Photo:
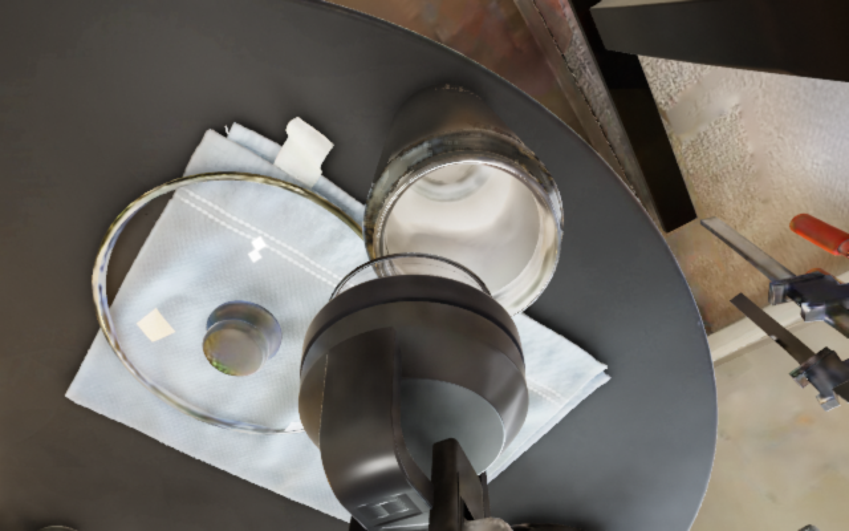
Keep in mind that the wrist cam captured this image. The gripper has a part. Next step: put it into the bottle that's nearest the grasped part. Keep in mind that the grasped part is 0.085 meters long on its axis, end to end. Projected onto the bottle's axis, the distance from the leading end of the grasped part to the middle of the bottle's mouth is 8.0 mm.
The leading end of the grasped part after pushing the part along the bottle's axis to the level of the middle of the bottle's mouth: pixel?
x=411, y=310

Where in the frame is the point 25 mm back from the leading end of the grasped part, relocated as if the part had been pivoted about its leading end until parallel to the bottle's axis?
x=410, y=359

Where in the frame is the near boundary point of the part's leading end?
x=403, y=250

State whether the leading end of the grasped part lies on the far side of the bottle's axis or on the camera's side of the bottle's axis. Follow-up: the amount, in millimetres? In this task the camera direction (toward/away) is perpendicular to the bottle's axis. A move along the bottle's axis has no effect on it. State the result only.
25.2 mm to the far side

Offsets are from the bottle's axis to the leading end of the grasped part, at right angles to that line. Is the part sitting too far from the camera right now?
Yes

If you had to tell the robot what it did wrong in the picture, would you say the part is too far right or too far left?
I'd say it's too far left.

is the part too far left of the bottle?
yes

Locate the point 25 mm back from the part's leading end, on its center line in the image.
x=412, y=367

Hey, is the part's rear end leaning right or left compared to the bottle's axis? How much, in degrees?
1.3° right

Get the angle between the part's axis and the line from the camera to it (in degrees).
41.6

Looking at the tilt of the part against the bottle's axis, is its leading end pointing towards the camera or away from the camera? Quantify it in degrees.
9.0° towards

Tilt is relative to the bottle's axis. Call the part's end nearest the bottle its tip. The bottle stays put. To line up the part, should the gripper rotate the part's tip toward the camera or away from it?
Rotate the tip 9.0° away from the camera.

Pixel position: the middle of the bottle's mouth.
x=467, y=250

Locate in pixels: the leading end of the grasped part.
x=411, y=320

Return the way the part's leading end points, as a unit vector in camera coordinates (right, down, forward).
[-0.04, -0.57, 0.82]
